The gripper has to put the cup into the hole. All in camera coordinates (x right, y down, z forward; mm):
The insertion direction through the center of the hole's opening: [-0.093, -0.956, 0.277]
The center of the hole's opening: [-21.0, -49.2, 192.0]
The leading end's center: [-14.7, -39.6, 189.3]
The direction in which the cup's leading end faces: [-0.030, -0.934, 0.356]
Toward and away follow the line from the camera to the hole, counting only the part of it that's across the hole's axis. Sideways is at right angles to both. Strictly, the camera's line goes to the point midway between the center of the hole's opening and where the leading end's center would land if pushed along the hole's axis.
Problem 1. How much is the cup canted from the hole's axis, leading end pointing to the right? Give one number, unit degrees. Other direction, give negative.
+4

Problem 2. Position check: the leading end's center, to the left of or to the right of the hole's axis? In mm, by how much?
5.4 mm right

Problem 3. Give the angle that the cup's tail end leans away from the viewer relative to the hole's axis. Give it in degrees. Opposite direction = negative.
-5
